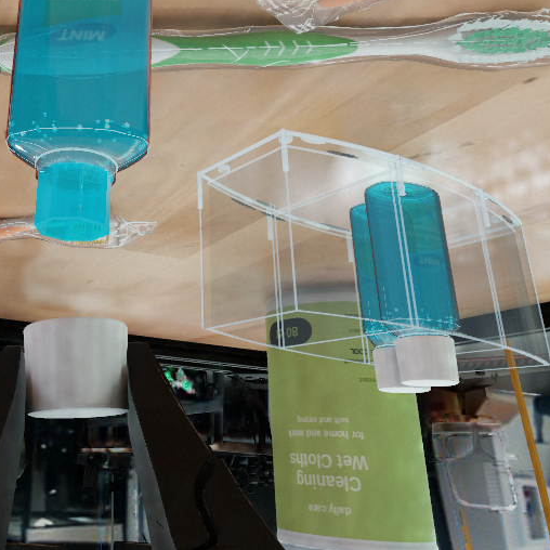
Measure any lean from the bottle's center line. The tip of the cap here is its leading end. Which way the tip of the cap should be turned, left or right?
It should be turned to the right.

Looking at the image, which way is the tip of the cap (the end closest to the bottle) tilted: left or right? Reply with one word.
left

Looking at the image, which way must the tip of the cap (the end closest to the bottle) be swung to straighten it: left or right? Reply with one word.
right

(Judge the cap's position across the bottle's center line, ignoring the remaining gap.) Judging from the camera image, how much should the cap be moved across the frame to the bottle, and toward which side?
2.1 mm toward the left

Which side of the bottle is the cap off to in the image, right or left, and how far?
Right, 2.1 mm

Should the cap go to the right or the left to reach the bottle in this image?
The left
